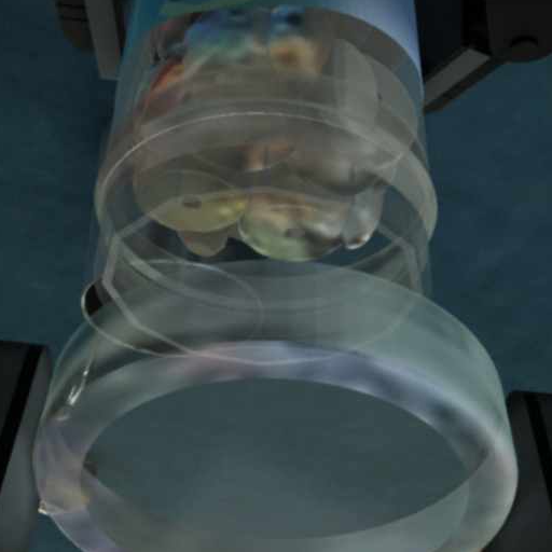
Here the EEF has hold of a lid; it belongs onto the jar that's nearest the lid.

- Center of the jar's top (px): (258, 290)
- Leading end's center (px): (276, 423)
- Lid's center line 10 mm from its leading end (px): (273, 494)
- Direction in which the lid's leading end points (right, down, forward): [0.02, -0.66, 0.75]
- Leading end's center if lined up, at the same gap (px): (252, 459)
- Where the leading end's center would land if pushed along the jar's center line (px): (279, 246)

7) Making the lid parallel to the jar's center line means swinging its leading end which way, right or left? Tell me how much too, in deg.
Left, 1.2°

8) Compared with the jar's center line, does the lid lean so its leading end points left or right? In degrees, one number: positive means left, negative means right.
-1.2

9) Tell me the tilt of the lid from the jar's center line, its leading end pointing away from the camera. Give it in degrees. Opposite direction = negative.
11.8

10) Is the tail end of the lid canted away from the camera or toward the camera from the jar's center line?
Toward

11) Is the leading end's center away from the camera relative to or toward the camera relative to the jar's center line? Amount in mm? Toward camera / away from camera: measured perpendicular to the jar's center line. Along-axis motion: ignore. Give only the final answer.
Toward, 11.7 mm

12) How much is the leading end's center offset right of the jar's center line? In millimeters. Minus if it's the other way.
3.0
